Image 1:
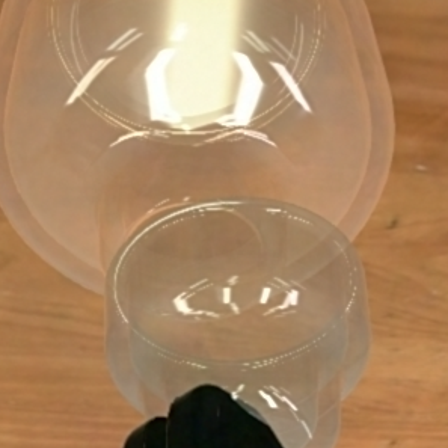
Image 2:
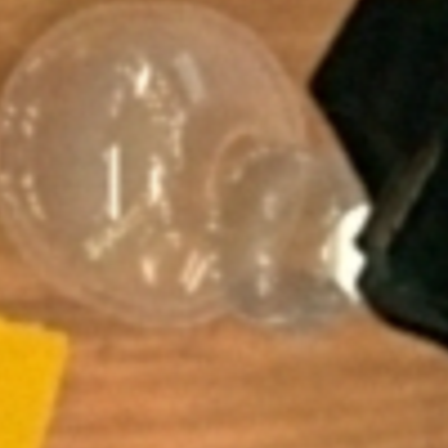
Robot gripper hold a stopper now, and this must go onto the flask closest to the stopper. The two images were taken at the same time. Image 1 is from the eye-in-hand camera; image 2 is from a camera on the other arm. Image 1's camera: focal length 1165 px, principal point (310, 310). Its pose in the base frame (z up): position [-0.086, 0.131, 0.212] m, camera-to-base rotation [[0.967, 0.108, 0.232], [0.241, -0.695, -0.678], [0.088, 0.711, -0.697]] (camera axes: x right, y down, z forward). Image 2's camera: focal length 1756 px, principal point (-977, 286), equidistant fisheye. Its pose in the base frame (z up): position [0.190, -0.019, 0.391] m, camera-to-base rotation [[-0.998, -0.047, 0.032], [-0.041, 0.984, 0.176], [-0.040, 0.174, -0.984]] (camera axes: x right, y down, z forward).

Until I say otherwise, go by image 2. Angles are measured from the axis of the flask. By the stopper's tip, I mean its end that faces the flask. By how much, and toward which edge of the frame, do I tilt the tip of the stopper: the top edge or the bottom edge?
3° toward the top edge

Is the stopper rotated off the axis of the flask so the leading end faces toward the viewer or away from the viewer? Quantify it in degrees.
away, 1°

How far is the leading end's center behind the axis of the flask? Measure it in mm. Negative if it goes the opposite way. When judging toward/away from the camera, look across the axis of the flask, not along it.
-3

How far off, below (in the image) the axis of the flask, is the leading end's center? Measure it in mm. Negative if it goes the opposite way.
+10

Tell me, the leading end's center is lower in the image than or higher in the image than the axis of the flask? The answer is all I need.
lower
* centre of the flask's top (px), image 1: (194, 263)
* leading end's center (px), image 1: (235, 288)
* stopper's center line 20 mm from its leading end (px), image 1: (242, 393)
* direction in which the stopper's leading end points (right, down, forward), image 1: [-0.09, -0.75, 0.66]
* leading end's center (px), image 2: (274, 236)
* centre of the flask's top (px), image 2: (255, 183)
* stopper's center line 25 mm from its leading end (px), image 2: (346, 249)
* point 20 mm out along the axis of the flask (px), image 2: (310, 196)
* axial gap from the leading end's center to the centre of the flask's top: 14 mm
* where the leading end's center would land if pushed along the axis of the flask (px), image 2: (235, 226)
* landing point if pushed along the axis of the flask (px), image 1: (231, 224)
